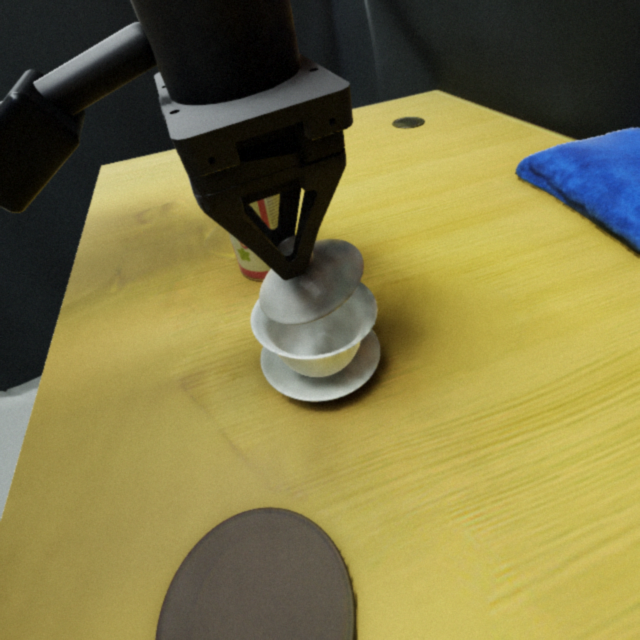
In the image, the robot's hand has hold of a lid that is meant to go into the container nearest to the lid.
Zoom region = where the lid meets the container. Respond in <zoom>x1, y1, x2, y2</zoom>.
<zoom>200, 190, 450, 440</zoom>
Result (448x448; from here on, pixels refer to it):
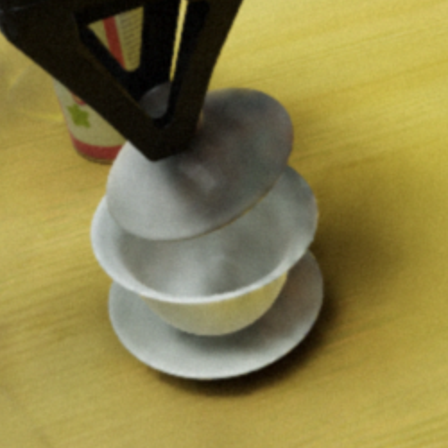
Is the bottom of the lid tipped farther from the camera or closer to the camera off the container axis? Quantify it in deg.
4° farther
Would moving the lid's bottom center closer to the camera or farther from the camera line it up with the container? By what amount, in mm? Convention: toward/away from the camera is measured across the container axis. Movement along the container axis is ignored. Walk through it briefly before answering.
Bottom at (197, 161), container at (203, 215)
Gap along the axis ≈ 22.3 mm
Pushed straight in, it lands at (204, 207)
Its miss has a component of 8.0 px farther from the camera
Scale that way ≈ 1.71 px/mm
Offset = 8.0 / 1.71 = 4.7 mm
Answer: 4.7 mm closer
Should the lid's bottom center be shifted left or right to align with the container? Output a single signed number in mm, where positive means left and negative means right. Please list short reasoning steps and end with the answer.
Bottom at (197, 161), container at (203, 215)
Gap along the axis ≈ 22.3 mm
Pushed straight in, it lands at (204, 207)
Its miss has a component of 2.7 px right
Scale that way ≈ 2.58 px/mm
Offset = 2.7 / 2.58 = 1.0 mm
Answer: 1.0
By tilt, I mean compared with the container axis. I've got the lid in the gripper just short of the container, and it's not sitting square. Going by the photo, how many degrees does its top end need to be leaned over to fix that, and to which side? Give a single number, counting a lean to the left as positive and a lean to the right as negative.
-17°
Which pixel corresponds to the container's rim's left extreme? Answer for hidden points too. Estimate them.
(97, 232)
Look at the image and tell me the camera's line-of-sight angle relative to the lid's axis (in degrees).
51
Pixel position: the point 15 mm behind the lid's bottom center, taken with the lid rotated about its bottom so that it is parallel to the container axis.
(192, 128)
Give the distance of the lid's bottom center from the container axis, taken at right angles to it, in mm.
4.8
